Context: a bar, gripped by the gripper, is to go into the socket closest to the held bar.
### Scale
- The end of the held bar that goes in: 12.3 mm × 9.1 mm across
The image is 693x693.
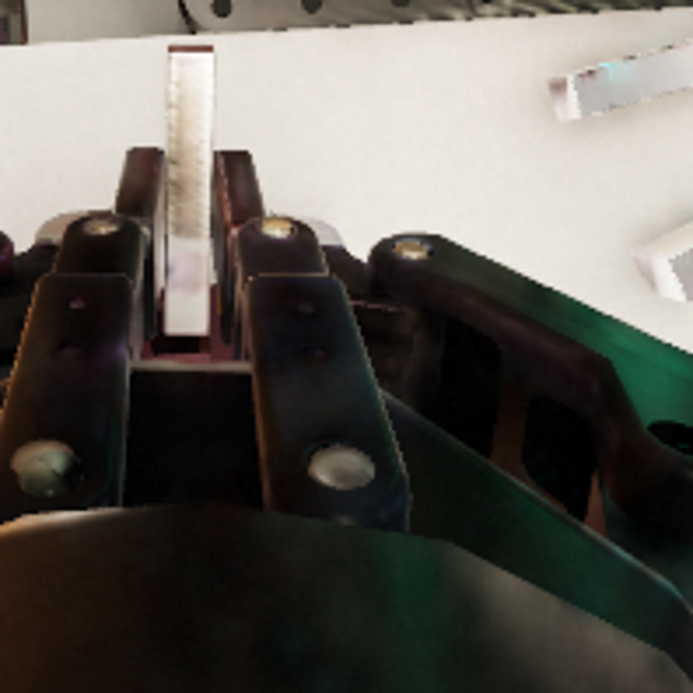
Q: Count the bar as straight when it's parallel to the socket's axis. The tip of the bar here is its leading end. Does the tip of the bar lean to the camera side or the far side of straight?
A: It leans to the camera side, by 11°.

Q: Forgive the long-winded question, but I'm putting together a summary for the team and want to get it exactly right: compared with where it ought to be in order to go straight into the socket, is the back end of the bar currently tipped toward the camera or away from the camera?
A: Away

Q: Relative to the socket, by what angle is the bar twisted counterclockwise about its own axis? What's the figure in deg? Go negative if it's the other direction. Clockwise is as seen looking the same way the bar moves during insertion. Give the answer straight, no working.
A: -8

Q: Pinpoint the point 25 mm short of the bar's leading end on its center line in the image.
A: (188, 207)

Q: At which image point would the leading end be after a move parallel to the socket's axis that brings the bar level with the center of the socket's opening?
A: (185, 330)

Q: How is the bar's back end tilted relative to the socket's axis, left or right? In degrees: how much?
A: 0°

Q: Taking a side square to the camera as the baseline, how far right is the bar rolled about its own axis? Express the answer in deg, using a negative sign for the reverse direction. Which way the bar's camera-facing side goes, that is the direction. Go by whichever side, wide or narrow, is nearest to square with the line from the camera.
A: +1

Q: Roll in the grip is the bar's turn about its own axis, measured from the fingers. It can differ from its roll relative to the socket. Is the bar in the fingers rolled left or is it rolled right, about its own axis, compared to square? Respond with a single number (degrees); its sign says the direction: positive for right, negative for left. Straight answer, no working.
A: +1

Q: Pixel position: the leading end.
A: (185, 324)

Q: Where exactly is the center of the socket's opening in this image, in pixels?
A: (177, 330)

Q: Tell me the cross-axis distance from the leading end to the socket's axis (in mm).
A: 1.6
